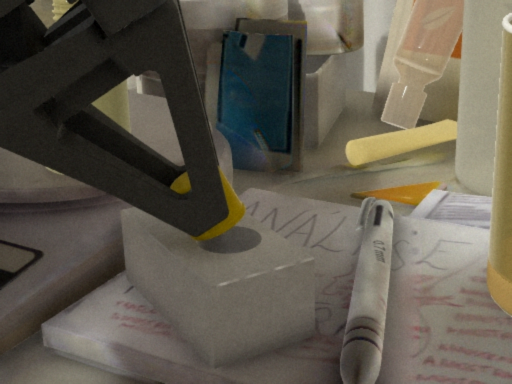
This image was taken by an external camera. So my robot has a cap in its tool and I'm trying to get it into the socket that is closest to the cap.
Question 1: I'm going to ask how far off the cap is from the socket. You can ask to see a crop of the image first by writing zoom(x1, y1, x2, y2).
zoom(140, 150, 270, 280)
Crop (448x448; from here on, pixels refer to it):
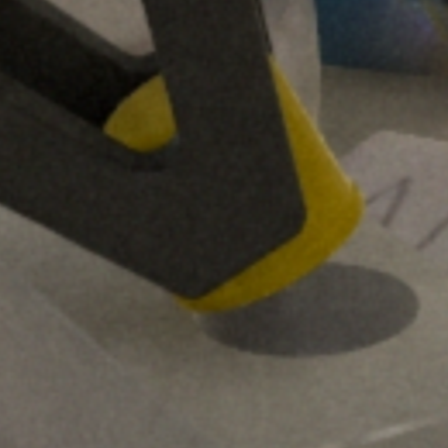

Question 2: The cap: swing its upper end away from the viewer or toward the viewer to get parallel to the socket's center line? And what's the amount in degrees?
Away, 1°

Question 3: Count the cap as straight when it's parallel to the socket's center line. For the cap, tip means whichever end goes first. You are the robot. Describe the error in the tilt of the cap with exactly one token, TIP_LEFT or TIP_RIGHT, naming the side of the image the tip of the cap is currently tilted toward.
TIP_RIGHT

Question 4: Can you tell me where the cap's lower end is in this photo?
(269, 248)

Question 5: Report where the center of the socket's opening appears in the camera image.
(306, 308)

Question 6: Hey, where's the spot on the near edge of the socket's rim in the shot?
(309, 356)

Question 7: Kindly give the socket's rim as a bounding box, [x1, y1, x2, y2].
[193, 262, 419, 356]

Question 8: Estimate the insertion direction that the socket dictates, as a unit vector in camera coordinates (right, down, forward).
[0.03, 0.93, 0.37]

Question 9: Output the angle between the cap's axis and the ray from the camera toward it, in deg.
68°

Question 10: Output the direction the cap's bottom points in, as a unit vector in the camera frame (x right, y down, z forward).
[0.44, 0.82, 0.37]

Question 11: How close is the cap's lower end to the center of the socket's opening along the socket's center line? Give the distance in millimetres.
7 mm

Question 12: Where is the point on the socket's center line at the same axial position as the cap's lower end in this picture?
(303, 243)

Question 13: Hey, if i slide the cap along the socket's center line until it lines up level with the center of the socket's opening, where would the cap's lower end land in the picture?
(272, 313)
